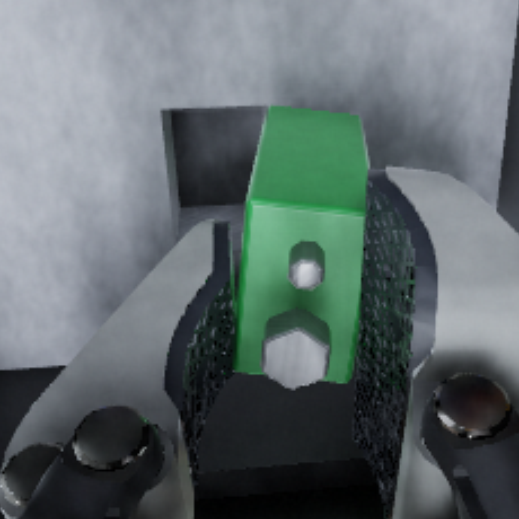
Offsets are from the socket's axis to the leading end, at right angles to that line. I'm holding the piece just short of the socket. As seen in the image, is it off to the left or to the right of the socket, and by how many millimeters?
To the right, 18 mm
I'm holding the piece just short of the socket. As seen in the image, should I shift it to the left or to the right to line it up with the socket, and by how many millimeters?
To the left, 18 mm
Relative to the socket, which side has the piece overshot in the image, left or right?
Right
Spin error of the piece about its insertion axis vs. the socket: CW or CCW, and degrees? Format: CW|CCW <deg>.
CW 7
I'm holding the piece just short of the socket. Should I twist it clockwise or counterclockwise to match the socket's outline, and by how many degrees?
Counterclockwise, 7 degrees.
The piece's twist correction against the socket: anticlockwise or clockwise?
The twist correction is anticlockwise.
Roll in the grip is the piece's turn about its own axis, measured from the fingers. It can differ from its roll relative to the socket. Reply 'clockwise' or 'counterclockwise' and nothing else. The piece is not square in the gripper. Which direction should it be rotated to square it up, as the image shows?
counterclockwise
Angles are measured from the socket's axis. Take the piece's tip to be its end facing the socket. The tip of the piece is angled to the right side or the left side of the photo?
It is angled to the right side.
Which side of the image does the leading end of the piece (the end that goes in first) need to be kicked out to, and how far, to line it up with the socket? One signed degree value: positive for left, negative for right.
7°
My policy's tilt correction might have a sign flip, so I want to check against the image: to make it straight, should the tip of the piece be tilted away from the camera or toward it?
The tip should be tilted toward the camera.
